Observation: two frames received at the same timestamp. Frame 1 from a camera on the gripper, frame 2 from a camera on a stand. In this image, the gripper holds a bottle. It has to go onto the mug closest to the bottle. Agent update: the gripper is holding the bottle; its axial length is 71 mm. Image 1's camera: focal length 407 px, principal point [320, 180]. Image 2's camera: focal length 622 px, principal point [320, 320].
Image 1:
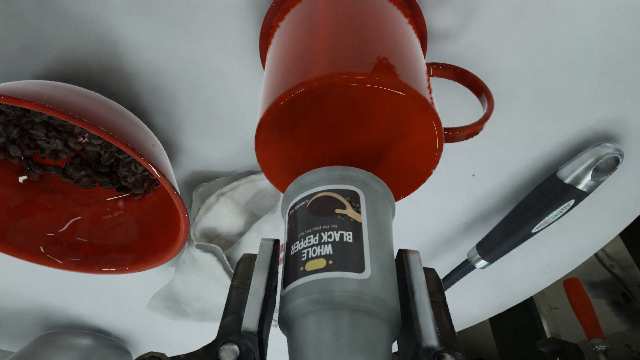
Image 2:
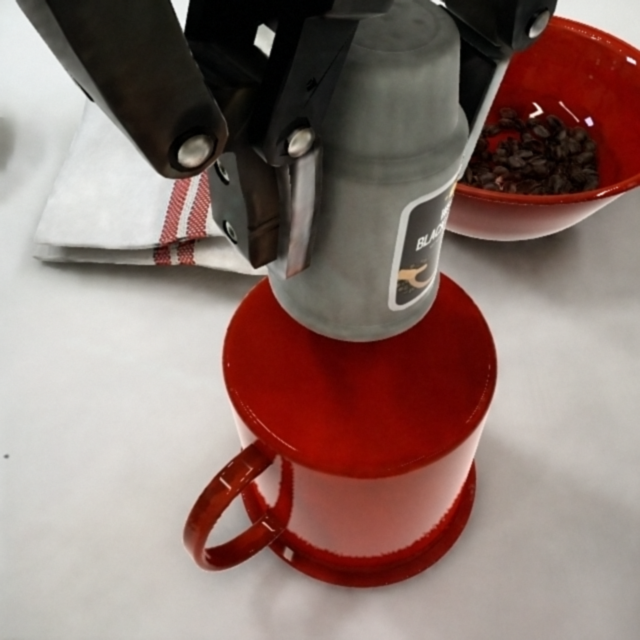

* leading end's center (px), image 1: [337, 206]
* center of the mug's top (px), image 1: [347, 157]
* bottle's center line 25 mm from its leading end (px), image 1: [338, 258]
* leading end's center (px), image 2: [352, 273]
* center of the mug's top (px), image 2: [360, 342]
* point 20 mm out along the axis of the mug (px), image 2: [363, 297]
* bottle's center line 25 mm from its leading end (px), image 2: [360, 206]
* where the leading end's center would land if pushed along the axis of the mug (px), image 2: [350, 319]
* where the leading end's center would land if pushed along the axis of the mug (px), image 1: [337, 170]
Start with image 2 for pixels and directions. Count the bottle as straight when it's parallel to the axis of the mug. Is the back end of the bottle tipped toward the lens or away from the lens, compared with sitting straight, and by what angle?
Toward the lens, 3°
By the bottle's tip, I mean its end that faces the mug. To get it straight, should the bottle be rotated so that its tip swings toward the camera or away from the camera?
Toward the camera
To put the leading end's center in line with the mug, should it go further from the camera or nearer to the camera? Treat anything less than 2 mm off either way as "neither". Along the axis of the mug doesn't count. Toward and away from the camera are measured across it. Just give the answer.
nearer
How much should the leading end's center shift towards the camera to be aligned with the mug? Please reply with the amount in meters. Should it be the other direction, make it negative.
0.008
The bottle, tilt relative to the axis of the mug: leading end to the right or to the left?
left
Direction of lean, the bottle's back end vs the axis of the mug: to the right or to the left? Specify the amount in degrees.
3° right
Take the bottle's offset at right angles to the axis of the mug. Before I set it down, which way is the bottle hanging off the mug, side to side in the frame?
Left
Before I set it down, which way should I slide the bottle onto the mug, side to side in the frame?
Right
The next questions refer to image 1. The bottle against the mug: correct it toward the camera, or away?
toward the camera
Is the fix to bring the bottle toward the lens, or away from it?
Toward the lens, 8 mm.
